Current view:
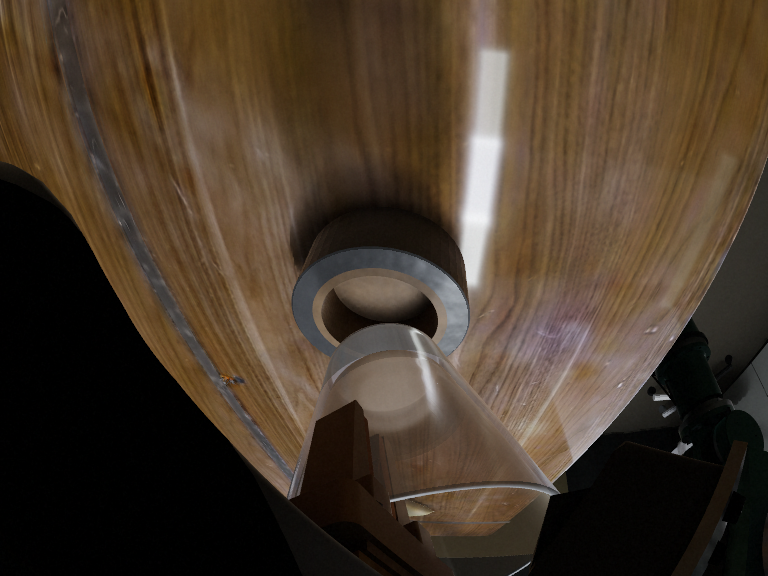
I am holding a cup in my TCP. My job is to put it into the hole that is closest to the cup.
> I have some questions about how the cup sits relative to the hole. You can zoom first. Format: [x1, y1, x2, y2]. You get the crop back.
[180, 176, 580, 576]
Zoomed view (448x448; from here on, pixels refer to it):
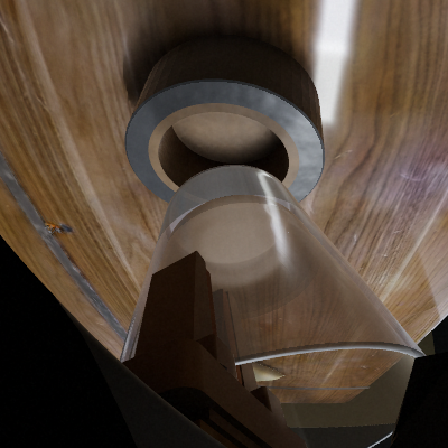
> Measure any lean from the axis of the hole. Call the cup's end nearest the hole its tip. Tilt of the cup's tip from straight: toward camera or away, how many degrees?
Away, 20°
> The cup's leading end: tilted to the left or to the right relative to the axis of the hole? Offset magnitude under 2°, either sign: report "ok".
left
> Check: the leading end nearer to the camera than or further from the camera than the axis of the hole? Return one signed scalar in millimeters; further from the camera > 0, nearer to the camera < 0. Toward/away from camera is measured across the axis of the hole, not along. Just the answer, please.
-6.4
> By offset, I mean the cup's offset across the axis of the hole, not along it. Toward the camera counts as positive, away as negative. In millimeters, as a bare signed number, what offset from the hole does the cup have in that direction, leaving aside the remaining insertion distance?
6.4
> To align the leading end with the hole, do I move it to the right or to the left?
left
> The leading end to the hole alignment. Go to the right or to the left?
left
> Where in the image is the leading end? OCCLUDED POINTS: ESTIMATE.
[230, 219]
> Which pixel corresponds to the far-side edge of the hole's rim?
[218, 202]
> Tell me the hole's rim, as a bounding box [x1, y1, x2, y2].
[158, 112, 288, 203]
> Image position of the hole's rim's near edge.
[228, 112]
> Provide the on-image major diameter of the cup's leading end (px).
128
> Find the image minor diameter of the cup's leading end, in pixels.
101
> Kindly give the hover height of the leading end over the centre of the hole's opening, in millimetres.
40.0
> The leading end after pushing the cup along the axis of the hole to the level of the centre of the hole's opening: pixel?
[237, 156]
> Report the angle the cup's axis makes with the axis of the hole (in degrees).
22
